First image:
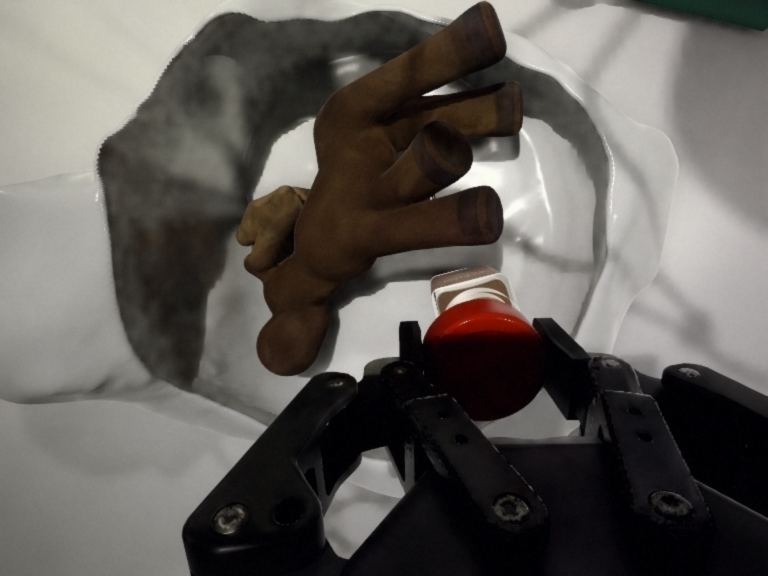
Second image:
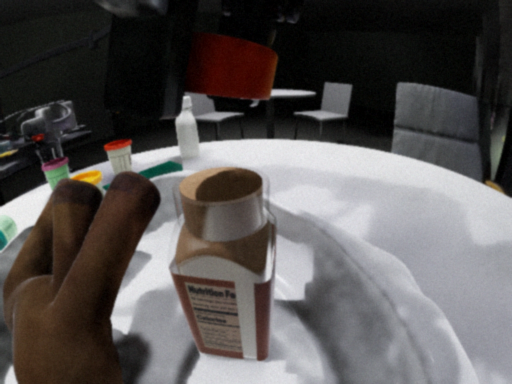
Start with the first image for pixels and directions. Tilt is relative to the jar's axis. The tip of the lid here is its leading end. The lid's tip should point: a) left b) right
b

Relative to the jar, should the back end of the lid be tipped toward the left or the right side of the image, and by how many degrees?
Toward the left side, 5.1 degrees

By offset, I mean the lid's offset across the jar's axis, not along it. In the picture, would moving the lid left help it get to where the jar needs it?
No

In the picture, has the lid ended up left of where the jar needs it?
Yes

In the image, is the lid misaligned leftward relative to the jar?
Yes

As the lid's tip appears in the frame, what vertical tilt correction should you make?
Tip tilted down

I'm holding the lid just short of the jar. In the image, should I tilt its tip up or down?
Down
